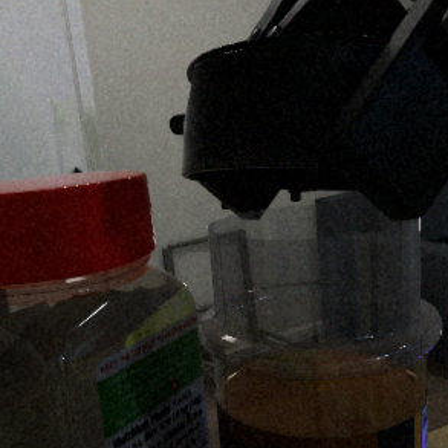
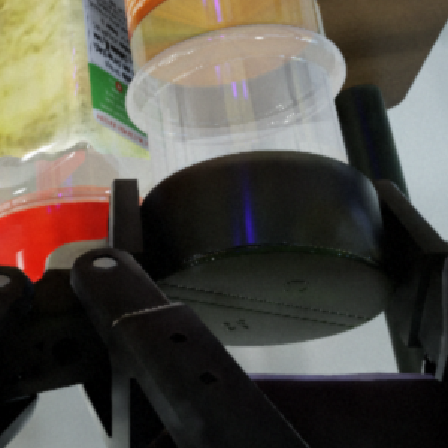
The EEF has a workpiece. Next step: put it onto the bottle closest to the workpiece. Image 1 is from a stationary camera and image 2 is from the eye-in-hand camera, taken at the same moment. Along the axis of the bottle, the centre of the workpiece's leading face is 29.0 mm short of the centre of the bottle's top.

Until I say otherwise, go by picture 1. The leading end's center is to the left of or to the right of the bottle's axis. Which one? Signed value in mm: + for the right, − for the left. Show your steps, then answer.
Leading end at (307, 181), bottle at (314, 308)
Gap along the axis ≈ 29.0 mm
Pushed straight on, it lands at (312, 308)
Its miss has a component of 2.2 px to the left
Scale that way ≈ 4.43 px/mm
Offset = 2.2 / 4.43 = 0.5 mm
Final answer: -0.5

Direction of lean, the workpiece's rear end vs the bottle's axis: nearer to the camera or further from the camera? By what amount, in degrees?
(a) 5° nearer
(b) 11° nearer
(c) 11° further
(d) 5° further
c

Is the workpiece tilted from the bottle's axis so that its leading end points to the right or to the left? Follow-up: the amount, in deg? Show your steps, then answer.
Leading end at (307, 181)
20 mm back along its center line: (312, 87)
If it were straight, that would be at (303, 85)
The difference has a component of 9.3 px to the right
At about 4.82 px/mm, that's 9.3 / 4.82 = 1.9 mm
Its rear end leans asin(1.9 / 20) = 5° that way, so its leading end points to the left
Final answer: Left, 5°

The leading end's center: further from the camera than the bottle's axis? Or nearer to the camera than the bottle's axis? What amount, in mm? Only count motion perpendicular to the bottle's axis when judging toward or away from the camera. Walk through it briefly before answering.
Picture 1: leading end at (307, 181), bottle at (314, 308)
Picture 2: leading end at (255, 215), bottle at (236, 104)
Let g be the gap along the axis, d the offset away from picture 1's camera, and s the offset to the right in picture 1
s ≈ -0.5 mm
In picture 1 it looks 27.7 mm out along the axis: 0.95 g + 0.31 d = 27.7
In picture 2 it looks -0.4 mm across the axis (right is positive): -0.7 d + 0.71 s = -0.4
Solving: g = 29.1 mm, d = 0.1 mm
Final answer: Further, 0.1 mm
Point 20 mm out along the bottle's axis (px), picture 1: (311, 222)
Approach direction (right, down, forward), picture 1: [0.09, 0.96, 0.25]
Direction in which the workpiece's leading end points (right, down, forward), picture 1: [-0.04, 1.00, 0.09]
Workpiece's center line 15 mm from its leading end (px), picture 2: (261, 274)
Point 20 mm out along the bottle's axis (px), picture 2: (250, 179)
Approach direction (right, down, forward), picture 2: [-0.11, -0.93, 0.36]
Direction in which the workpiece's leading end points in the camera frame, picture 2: [0.00, -0.85, 0.52]
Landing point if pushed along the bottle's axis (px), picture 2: (235, 105)
